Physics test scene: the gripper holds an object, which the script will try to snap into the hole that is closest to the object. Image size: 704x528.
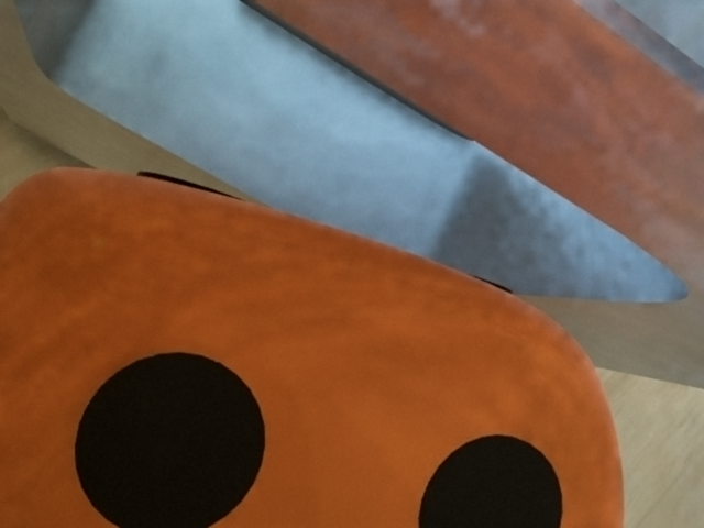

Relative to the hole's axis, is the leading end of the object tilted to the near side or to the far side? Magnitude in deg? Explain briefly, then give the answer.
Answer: If it were straight, the object would be seen about 81° from end-on
It's seen about 85° from end-on
Its back end leans 85 - 81 = 4° to the far side, so its leading end points to the near side
=> Near side, 4 degrees
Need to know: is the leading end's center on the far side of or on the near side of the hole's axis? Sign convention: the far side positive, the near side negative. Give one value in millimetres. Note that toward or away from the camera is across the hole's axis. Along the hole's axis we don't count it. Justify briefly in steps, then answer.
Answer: Leading end at (307, 238), hole at (298, 165)
Gap along the axis ≈ 8.1 mm
Pushed straight in, it lands at (331, 191)
Its miss has a component of 8.2 px to the far side
Scale that way ≈ 1.56 px/mm
Offset = 8.2 / 1.56 = 5.3 mm
=> 5.3
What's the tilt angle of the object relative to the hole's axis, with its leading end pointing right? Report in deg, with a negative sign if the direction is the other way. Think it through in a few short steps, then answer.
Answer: Leading end at (307, 238)
30 mm back along its center line: (249, 433)
If it were straight, that would be at (216, 422)
The difference has a component of 35.0 px right
At about 6.88 px/mm, that's 35.0 / 6.88 = 5.1 mm
Its back end leans asin(5.1 / 30) = 10° that way, so its leading end points left
=> -10
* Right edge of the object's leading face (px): (523, 304)
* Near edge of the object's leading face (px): (333, 215)
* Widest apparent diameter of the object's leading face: 488 px
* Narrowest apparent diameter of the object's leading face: 44 px
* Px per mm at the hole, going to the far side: 1.7
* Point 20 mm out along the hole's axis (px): (235, 289)
